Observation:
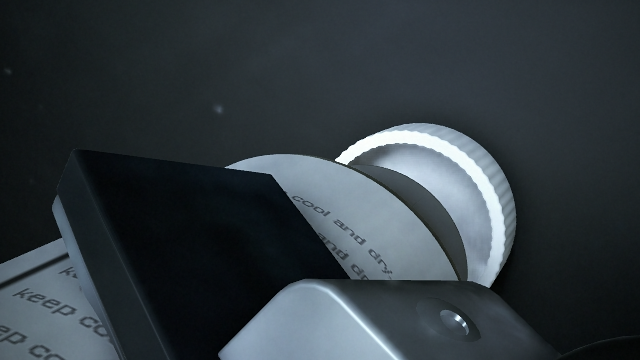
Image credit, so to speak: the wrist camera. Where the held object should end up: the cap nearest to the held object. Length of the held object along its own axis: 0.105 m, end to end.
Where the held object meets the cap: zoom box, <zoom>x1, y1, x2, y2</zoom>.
<zoom>150, 30, 480, 360</zoom>
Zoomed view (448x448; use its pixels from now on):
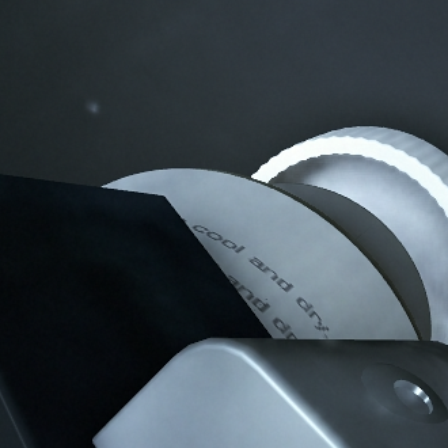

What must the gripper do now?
Tilt the held object's back end 2.0° to the right and 3.8° toward the top of the picture, pivoting on its leading end. Move the held object 0.7 mm toward the top of the picture. Then slide it straight in.
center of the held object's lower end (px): (298, 314)
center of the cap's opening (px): (345, 270)
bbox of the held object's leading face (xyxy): [179, 182, 430, 438]
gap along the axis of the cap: 20.4 mm
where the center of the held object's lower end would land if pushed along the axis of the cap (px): (344, 275)
